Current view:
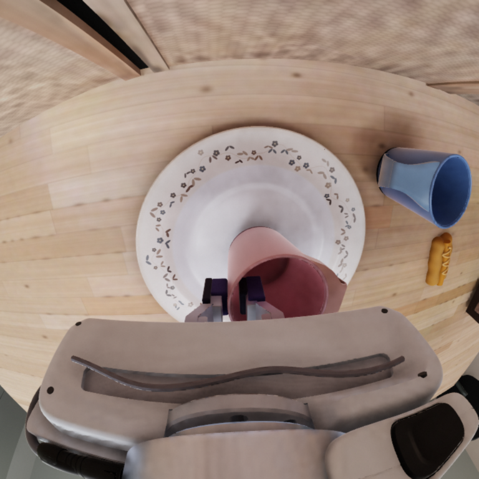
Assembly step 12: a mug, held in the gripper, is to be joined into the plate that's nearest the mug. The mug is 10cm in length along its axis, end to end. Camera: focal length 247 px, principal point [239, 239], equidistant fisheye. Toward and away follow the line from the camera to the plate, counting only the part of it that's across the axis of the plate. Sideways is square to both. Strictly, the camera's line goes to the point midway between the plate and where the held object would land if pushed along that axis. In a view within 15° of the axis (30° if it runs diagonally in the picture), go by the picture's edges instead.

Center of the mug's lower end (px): [258, 255]
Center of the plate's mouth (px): [258, 255]
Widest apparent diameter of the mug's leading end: 61 px
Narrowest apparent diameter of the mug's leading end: 56 px
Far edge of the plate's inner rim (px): [288, 330]
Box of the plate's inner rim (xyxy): [139, 131, 362, 338]
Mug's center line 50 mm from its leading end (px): [267, 275]
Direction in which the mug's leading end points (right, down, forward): [-0.08, -0.28, 0.96]
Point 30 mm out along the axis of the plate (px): [264, 268]
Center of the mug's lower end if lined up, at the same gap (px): [259, 257]
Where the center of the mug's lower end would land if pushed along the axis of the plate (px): [257, 253]
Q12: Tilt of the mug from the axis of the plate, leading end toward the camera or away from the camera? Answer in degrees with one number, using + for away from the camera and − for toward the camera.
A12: 8
